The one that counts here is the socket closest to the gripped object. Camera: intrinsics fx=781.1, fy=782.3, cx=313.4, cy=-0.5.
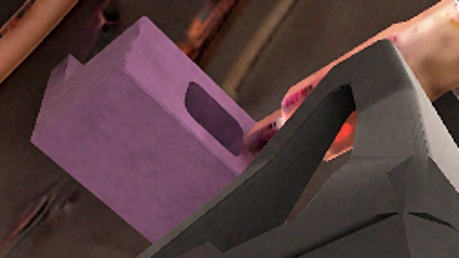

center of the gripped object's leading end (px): (264, 149)
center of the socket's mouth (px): (214, 118)
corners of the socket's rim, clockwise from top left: (190, 76), (244, 127), (240, 162), (182, 108)
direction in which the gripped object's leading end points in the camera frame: [-0.74, 0.50, 0.45]
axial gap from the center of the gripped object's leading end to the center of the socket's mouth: 2.7 mm
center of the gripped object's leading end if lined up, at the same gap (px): (223, 111)
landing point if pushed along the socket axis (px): (255, 155)
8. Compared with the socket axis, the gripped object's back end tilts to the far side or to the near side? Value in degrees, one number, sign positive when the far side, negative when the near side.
-11
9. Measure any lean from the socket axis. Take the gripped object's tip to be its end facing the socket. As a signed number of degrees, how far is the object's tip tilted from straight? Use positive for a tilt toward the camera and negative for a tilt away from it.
-11°
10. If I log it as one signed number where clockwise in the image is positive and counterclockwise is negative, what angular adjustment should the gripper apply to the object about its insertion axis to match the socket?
-12°
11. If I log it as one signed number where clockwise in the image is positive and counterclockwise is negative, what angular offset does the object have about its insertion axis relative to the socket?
12°
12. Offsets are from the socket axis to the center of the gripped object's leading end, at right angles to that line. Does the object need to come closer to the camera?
Yes.
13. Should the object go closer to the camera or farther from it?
Closer
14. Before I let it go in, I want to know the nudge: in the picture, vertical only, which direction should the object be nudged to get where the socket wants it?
Up
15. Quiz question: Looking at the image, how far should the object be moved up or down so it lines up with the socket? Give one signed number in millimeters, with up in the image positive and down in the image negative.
+12.3 mm
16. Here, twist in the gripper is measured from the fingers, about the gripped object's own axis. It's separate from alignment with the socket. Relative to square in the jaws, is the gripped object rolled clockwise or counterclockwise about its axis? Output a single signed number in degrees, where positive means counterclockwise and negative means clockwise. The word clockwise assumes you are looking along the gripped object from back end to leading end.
-11
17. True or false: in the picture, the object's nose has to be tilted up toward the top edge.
False
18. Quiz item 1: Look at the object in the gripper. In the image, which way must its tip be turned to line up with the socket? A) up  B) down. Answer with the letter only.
B
